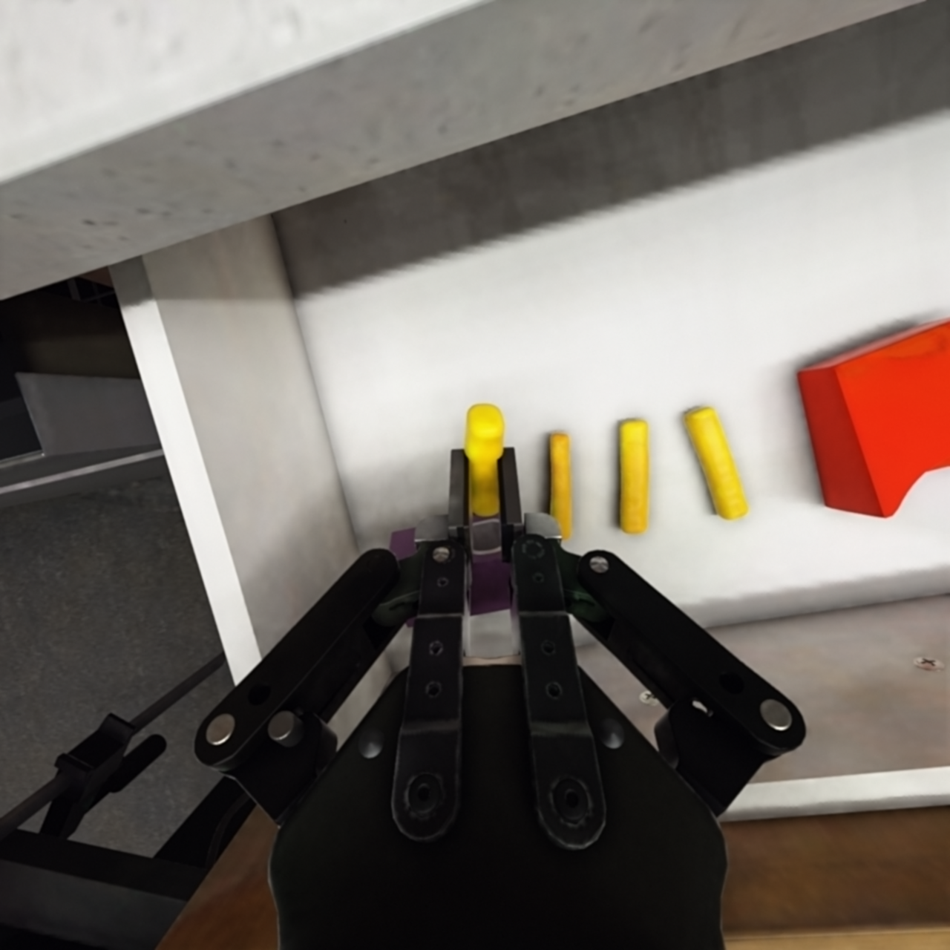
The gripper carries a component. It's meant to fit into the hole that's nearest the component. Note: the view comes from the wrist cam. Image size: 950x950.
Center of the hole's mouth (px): (486,535)
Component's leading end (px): (484,504)
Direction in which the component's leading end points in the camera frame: [0.01, 0.62, 0.79]
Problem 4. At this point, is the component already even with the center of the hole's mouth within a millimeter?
No
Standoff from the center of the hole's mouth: 14.7 mm
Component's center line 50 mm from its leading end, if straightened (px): (455,398)
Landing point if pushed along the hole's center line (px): (491,530)
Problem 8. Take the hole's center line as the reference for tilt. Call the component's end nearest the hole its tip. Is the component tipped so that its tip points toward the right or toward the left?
Its tip points toward the left.
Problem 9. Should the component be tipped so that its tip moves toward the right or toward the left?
Its tip should move toward the right.
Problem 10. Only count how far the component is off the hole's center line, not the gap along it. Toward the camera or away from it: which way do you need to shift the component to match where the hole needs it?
Toward
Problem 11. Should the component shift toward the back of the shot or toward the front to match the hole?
Toward the front
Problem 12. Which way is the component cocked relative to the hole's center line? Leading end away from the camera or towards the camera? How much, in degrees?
Away, 18°
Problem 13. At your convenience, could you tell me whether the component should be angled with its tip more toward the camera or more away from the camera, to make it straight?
Toward
